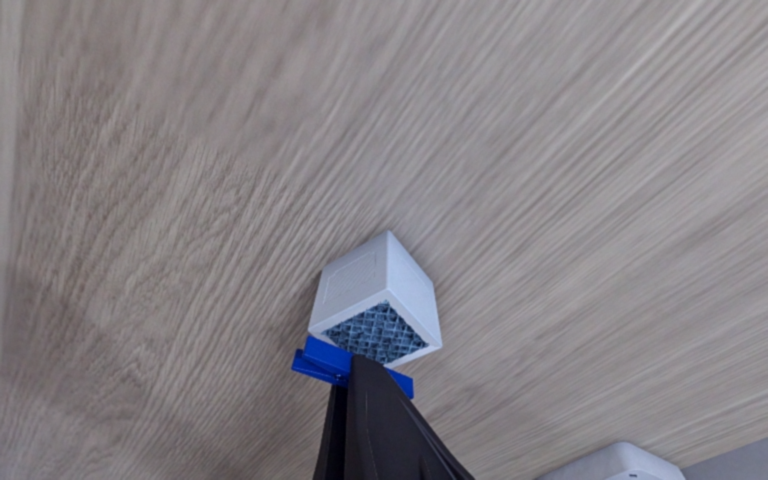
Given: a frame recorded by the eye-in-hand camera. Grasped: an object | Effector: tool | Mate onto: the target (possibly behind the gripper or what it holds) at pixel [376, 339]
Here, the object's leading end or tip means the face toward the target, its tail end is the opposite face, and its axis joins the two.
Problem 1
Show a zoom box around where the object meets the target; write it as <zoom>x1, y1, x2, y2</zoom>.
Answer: <zoom>240, 220, 500, 480</zoom>
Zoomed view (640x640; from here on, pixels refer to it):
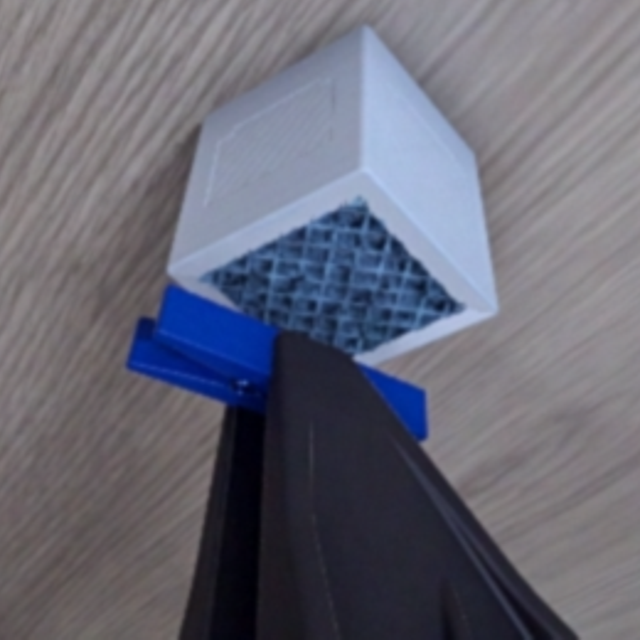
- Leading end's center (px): (289, 352)
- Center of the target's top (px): (334, 292)
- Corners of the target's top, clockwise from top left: (160, 270), (365, 165), (503, 314), (310, 394)
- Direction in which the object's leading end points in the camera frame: [0.02, -0.61, 0.79]
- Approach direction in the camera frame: [0.01, -0.56, 0.83]
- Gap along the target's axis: 12 mm
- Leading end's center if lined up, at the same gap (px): (332, 355)

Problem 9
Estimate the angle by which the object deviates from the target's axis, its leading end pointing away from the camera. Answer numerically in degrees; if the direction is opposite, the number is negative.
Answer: -3

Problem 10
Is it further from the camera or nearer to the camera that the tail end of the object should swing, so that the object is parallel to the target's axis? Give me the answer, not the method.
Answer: Nearer

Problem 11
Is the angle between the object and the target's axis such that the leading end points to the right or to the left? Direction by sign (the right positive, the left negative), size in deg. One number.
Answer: 0
